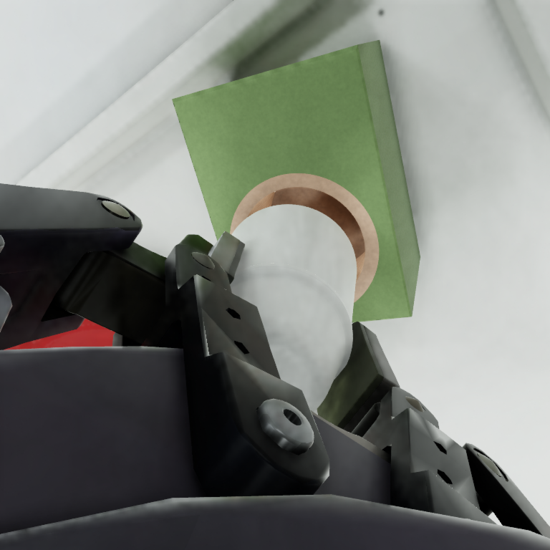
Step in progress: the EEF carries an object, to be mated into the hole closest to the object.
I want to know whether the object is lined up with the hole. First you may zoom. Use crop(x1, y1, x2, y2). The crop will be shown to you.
crop(180, 110, 430, 360)
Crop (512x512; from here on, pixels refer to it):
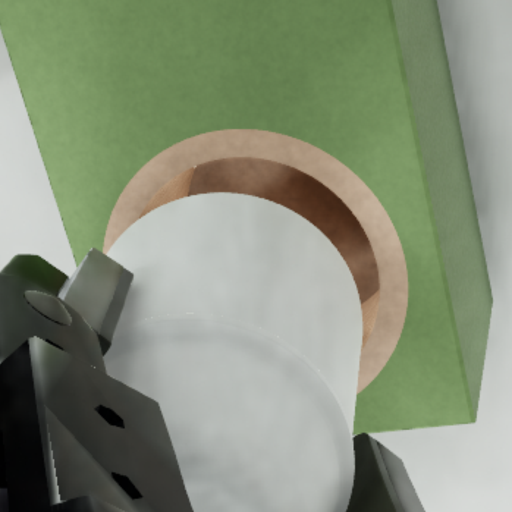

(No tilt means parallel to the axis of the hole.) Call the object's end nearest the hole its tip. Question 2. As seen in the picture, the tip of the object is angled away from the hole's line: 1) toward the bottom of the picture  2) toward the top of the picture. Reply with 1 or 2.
1

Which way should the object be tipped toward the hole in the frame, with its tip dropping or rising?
rising

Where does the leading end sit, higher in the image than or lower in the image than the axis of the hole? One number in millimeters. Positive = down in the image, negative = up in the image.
+0.5

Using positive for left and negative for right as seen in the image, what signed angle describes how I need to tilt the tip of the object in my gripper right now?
-11°

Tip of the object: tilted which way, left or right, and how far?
11° to the left
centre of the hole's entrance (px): [249, 284]
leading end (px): [224, 325]
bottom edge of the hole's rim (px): [246, 398]
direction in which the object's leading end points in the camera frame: [0.10, -0.37, 0.92]
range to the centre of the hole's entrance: 19.9 cm
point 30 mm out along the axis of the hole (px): [202, 353]
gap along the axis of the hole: 17.5 mm
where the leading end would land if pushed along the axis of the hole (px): [249, 286]
